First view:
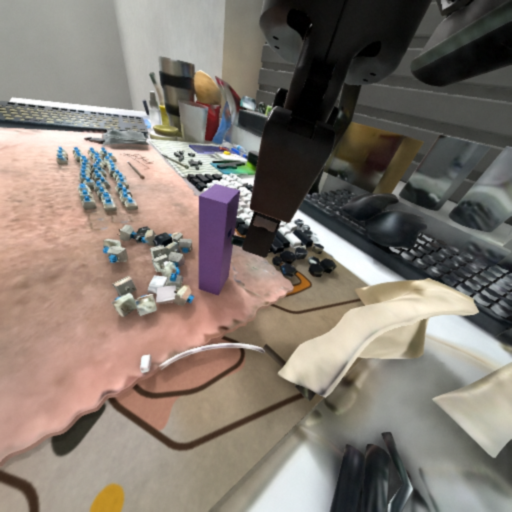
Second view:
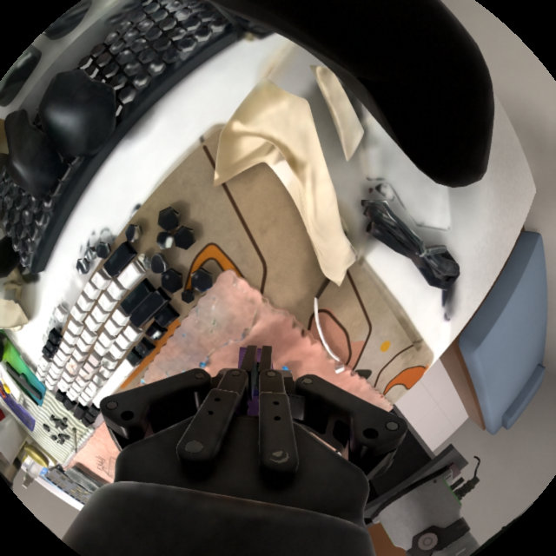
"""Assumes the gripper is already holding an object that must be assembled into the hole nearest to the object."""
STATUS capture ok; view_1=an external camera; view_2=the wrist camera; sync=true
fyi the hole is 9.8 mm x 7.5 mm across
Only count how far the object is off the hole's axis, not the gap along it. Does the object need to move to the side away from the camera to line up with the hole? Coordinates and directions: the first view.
No
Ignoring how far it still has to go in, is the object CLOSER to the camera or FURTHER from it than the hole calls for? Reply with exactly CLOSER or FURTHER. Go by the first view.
FURTHER
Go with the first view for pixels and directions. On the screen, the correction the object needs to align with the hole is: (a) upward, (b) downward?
(a) upward
